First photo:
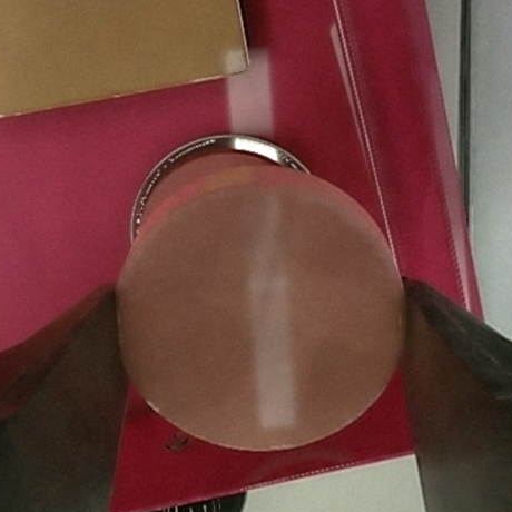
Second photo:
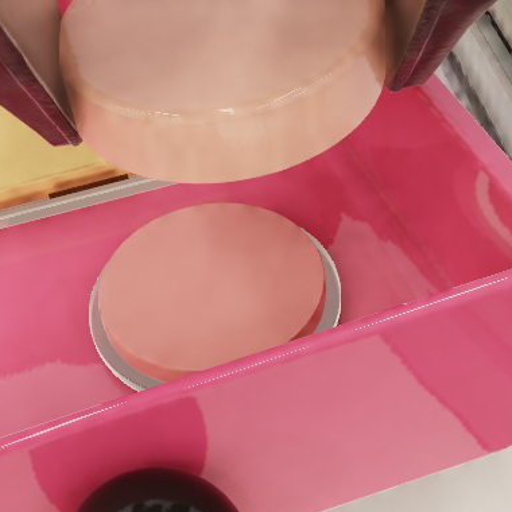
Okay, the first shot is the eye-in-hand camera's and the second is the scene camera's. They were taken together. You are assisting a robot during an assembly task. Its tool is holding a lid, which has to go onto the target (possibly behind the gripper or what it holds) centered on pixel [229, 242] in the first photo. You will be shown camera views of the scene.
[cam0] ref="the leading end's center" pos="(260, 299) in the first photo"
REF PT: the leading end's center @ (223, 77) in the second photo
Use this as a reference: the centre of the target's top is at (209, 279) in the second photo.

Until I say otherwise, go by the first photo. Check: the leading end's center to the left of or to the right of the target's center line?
Right

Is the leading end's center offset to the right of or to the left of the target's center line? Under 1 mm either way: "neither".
Right

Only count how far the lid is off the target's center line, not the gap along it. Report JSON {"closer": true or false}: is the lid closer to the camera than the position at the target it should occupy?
{"closer": true}

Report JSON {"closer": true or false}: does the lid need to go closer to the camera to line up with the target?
{"closer": false}

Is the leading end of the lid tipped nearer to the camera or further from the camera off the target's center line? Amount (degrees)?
0 degrees
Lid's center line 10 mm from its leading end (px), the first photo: (259, 320)
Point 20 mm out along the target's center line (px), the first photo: (226, 270)
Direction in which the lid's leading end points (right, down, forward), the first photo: [0.02, -0.34, 0.94]
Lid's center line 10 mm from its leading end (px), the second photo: (217, 28)
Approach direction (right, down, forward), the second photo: [0.17, 0.64, 0.75]
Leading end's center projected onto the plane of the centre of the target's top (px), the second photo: (247, 260)
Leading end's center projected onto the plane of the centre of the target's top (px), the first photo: (261, 227)
